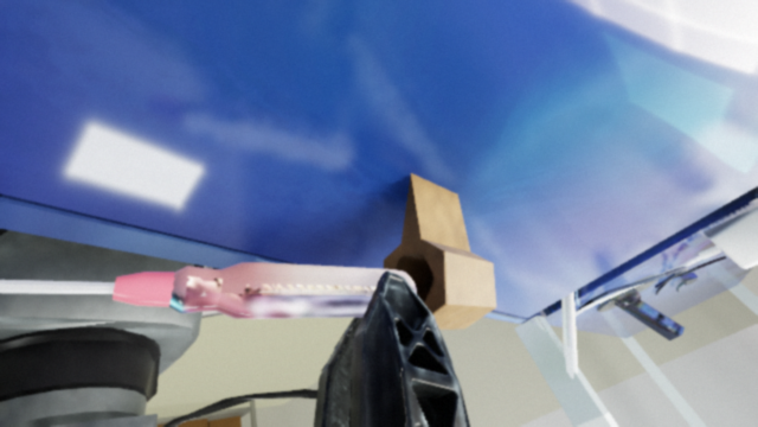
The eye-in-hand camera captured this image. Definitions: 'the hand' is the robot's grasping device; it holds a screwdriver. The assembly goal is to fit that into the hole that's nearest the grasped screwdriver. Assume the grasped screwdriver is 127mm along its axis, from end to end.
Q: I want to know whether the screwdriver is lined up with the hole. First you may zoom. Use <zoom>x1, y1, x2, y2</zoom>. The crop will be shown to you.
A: <zoom>250, 140, 490, 380</zoom>
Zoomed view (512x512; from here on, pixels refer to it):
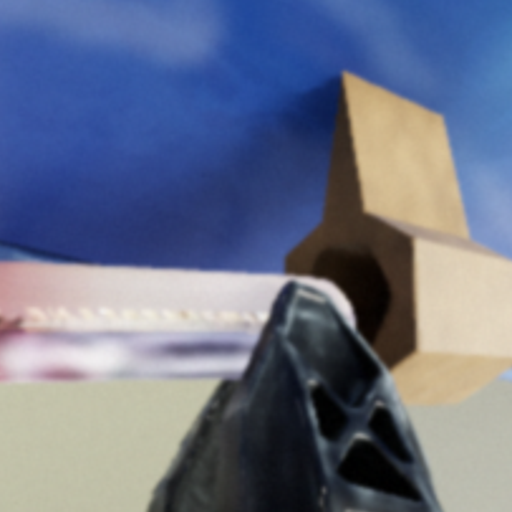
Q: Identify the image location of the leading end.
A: (335, 327)
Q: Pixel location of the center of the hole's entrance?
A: (343, 298)
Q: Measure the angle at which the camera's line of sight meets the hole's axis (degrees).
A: 41 deg
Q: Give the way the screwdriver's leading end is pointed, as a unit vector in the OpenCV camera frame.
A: [0.82, 0.15, 0.56]
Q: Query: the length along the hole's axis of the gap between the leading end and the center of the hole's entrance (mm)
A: 2 mm
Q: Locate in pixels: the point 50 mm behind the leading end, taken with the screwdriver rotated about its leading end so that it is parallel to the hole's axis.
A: (86, 304)
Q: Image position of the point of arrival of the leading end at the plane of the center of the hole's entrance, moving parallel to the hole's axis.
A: (341, 327)
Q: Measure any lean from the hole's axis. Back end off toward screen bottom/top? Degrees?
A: Toward screen bottom, 3°
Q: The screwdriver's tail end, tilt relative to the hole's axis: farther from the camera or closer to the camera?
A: farther
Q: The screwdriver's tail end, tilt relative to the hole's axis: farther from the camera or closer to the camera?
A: farther
